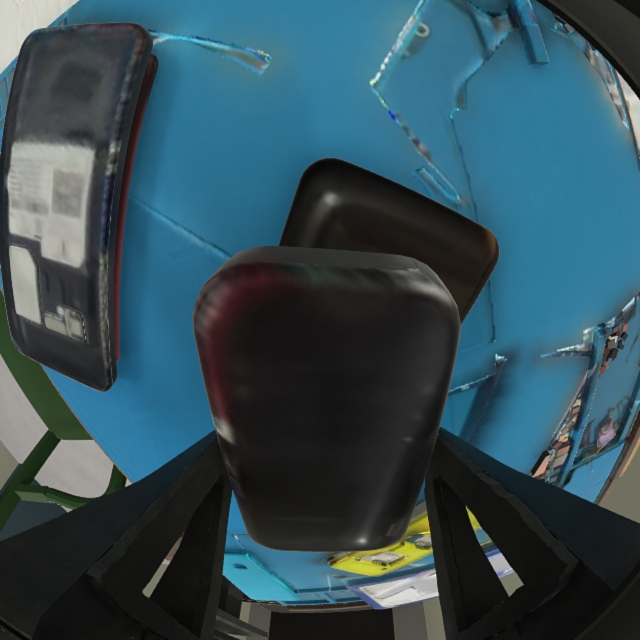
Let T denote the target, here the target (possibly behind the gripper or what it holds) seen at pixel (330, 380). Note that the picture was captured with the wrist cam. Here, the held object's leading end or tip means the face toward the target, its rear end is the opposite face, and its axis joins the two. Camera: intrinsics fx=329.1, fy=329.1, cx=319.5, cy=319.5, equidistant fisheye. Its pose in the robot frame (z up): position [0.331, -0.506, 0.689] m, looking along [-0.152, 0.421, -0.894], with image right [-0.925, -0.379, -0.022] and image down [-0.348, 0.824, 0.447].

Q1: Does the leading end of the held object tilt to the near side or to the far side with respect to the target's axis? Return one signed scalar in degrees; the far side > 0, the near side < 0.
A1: -1.5
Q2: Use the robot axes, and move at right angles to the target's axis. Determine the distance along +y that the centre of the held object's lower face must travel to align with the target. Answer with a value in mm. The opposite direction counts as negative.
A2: -6.4
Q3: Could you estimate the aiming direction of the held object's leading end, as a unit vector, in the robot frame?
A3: [0.02, -0.02, -1.00]
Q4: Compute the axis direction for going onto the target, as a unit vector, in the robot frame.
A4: [0.00, 0.00, -1.00]
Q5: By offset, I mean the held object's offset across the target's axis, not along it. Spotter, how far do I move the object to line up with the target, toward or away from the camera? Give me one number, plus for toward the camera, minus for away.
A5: +7.5 mm
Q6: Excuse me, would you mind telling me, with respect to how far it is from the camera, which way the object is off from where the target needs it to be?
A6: Too far from the camera
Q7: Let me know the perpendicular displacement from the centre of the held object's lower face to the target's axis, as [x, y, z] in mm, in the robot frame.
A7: [4.1, -6.4, 0.0]
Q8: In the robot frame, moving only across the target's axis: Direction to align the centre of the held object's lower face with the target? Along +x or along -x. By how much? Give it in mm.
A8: 4.1 mm +x
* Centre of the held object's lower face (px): (334, 437)
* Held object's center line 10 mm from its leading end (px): (335, 463)
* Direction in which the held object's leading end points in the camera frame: [0.01, -0.47, 0.88]
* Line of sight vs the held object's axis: 48.5 degrees
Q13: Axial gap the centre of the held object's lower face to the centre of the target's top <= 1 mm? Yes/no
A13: No
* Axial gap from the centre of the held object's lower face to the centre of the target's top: 20.0 mm
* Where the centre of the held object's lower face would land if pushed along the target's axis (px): (333, 397)
